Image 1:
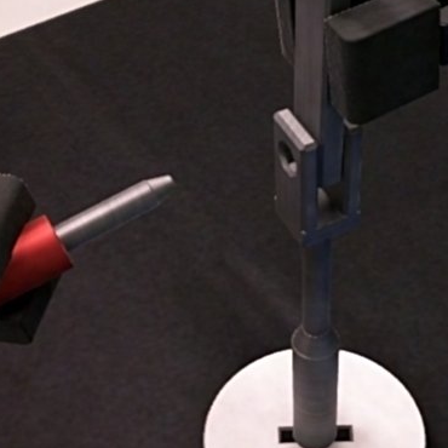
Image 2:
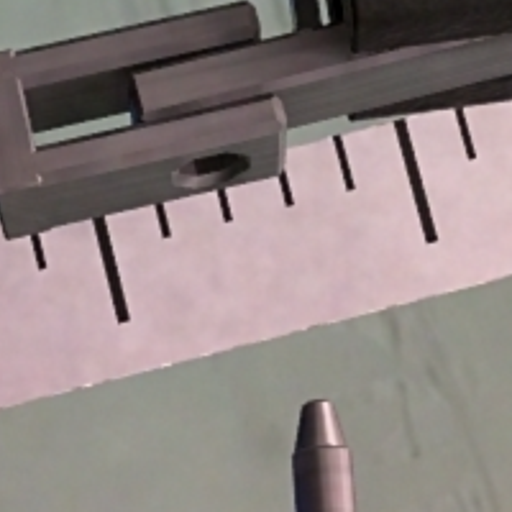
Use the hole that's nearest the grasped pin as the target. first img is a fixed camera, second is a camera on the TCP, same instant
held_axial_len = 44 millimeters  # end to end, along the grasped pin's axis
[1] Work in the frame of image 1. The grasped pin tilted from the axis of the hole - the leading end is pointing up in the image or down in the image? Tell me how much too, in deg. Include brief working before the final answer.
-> Leading end at (173, 181)
30 mm back along its center line: (14, 264)
If it were straight, that would be at (3, 240)
The difference has a component of 26.1 px down in the image
At about 6.07 px/mm, that's 26.1 / 6.07 = 4.3 mm
Its back end leans asin(4.3 / 30) = 8° that way, so its leading end points up in the image
Answer: Up, 8 degrees
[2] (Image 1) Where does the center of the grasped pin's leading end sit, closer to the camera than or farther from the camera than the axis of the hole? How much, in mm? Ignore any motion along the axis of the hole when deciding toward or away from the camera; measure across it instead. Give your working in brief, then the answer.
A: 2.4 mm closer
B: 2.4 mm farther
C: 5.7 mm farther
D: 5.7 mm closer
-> Image 1: leading end at (173, 181), hole at (287, 158)
Image 2: leading end at (317, 402), hole at (211, 169)
Let g be the gap along the axis, d the offset away from image 1's camera, and s the offset downward in image 1
s ≈ -2.8 mm
In image 1 it looks 20.2 mm out along the axis: 0.94 g + 0.33 d = 20.2
In image 2 it looks 3.7 mm across the axis (right is positive): -0.65 d - 0.76 s = 3.7
Solving: g = 22.3 mm, d = -2.4 mm
Answer: A
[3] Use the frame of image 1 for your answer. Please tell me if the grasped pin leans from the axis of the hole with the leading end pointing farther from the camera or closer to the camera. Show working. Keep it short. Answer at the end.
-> If it were straight, the grasped pin would be seen about 76° from end-on
It's seen about 83° from end-on
Its back end leans 83 - 76 = 7° farther from the camera, so its leading end points closer to the camera
Answer: Closer
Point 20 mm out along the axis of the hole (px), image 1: (187, 193)
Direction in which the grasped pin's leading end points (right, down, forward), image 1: [0.84, -0.48, 0.26]
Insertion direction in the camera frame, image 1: [0.86, -0.35, 0.38]
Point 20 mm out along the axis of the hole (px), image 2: (267, 387)
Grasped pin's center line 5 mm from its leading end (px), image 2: (322, 463)
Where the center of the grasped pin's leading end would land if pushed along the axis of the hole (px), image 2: (252, 158)
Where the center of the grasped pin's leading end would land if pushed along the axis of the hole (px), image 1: (286, 142)
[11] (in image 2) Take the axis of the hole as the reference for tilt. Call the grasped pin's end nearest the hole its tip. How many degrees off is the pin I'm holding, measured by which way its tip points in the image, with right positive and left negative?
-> 10°
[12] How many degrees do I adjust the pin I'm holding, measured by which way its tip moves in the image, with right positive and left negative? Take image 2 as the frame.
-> -10°
